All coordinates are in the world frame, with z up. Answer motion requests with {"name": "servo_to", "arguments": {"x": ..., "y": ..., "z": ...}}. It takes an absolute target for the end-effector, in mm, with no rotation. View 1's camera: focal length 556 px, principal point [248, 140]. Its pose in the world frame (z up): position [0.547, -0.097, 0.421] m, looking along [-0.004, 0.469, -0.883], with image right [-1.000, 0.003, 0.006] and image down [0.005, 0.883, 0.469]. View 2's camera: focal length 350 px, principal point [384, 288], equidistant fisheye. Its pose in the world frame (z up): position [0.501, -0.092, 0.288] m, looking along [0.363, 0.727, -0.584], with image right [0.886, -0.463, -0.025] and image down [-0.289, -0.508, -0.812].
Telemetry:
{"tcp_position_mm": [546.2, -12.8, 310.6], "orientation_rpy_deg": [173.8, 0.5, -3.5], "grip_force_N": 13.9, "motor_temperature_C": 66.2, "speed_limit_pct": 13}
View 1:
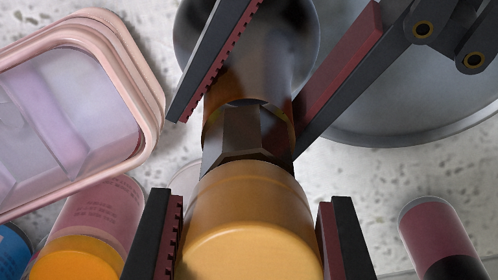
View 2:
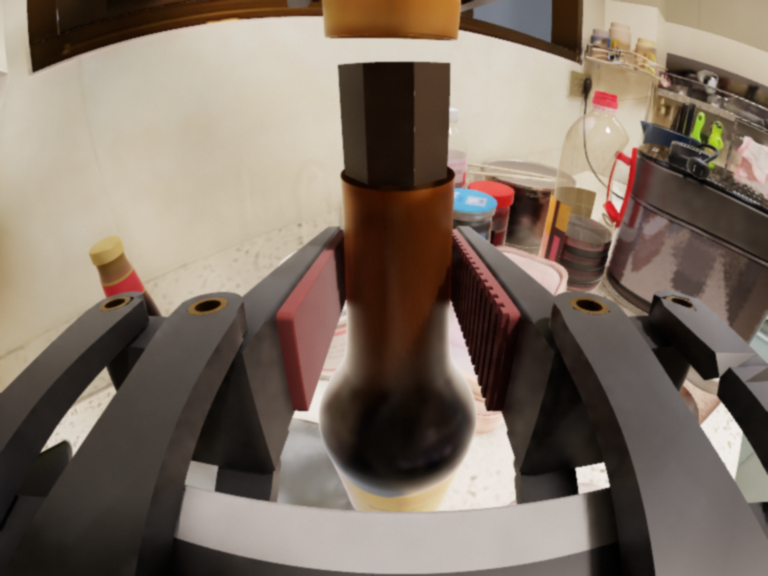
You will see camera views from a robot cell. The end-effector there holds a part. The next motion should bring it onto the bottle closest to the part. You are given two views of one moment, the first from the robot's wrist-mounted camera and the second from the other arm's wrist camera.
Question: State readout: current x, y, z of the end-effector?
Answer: [546.2, -12.8, 310.6]
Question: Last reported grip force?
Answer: 13.9 N
